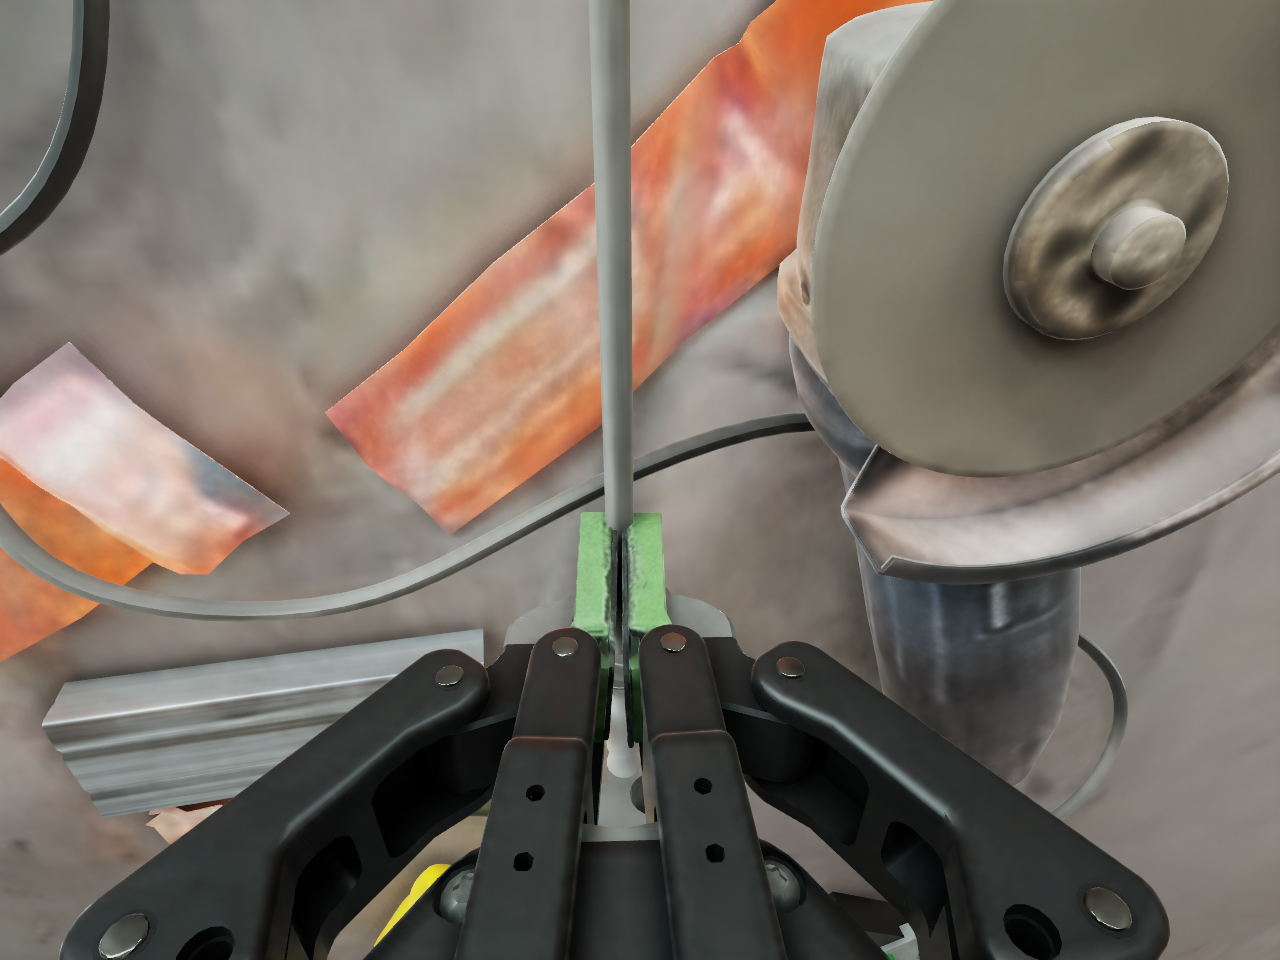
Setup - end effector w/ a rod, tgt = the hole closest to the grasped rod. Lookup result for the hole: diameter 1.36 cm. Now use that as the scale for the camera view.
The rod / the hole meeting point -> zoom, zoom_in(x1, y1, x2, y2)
zoom_in(500, 650, 740, 890)
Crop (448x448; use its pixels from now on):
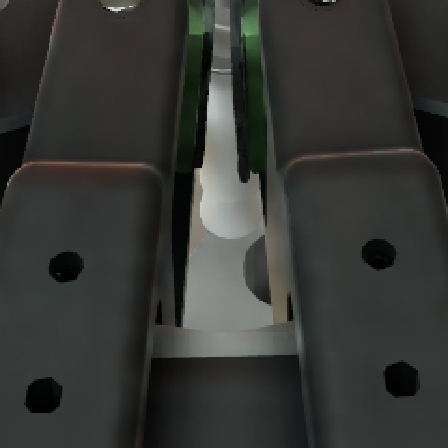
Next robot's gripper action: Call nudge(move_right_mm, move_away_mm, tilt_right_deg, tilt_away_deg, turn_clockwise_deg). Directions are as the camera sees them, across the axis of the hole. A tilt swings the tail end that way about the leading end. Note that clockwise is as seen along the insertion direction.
nudge(8.3, 2.3, 0, 0, 0)
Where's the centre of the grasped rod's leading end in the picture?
(232, 217)
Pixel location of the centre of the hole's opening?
(285, 268)
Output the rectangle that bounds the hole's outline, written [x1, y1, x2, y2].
[242, 230, 327, 307]
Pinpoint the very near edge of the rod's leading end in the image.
(231, 245)
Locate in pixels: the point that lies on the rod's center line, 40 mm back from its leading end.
(228, 32)
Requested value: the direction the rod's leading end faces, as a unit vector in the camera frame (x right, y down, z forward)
[0.00, 0.85, 0.53]
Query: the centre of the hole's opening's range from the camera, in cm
22.9 cm
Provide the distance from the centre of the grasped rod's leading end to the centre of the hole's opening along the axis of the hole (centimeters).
1.63 cm
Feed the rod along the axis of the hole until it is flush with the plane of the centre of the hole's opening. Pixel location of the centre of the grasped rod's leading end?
(233, 281)
